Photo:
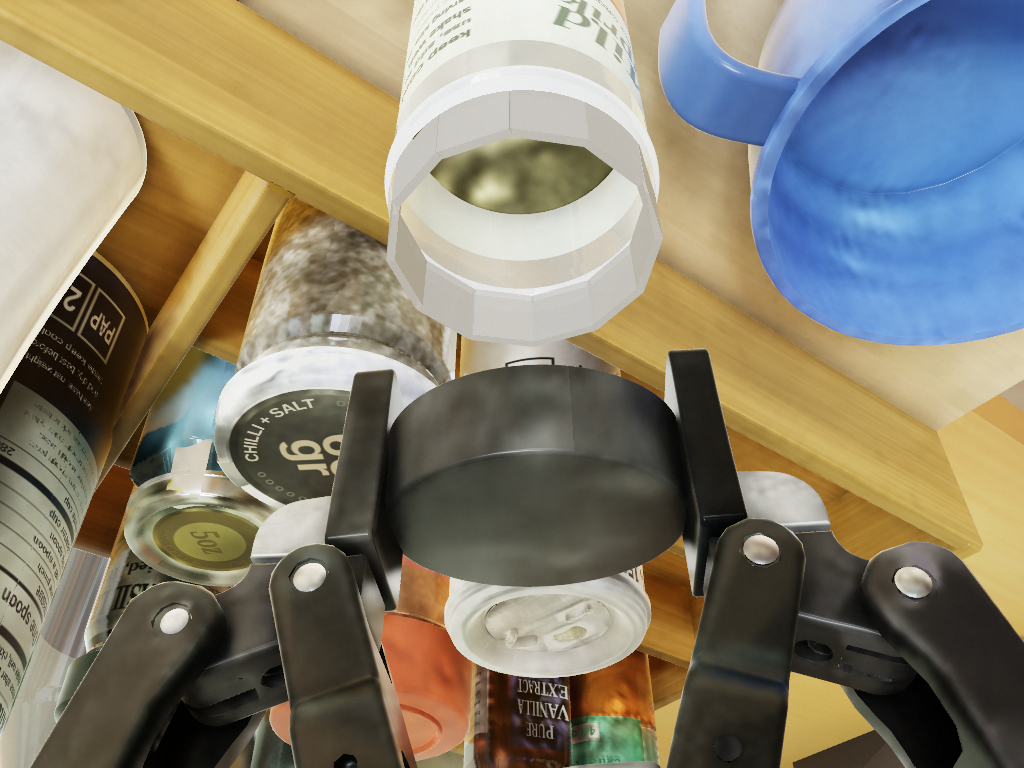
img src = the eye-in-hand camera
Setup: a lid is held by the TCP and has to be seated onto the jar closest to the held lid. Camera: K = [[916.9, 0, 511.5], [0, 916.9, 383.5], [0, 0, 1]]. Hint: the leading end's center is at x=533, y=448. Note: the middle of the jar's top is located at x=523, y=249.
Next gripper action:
Swing the lid's tail end 8° closer to the camera, pivoting on its leading end. Move the lid 0.9 mm left and 29.9 mm closer to the camera. Then guide it straight on.
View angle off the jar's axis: 39°
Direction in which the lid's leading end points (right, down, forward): [-0.02, -0.82, 0.57]
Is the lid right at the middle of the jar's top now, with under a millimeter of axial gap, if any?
No
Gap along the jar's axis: 17.9 mm
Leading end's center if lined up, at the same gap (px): x=525, y=325
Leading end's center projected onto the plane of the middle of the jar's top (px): x=531, y=373
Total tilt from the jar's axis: 8°
